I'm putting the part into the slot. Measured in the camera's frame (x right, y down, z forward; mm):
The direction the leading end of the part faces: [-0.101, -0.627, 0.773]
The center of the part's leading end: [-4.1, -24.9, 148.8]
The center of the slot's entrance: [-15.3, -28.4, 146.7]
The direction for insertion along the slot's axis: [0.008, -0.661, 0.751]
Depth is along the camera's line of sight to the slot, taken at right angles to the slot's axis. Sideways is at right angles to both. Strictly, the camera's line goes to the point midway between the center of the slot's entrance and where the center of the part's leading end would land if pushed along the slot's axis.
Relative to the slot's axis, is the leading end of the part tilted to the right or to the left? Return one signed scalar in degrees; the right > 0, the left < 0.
-6
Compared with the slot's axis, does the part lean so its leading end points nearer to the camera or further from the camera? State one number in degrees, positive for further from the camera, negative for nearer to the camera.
3
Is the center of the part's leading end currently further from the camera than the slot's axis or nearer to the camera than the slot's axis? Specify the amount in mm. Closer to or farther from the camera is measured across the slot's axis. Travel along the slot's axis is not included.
further, 2.5 mm
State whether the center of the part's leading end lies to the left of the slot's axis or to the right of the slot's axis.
right
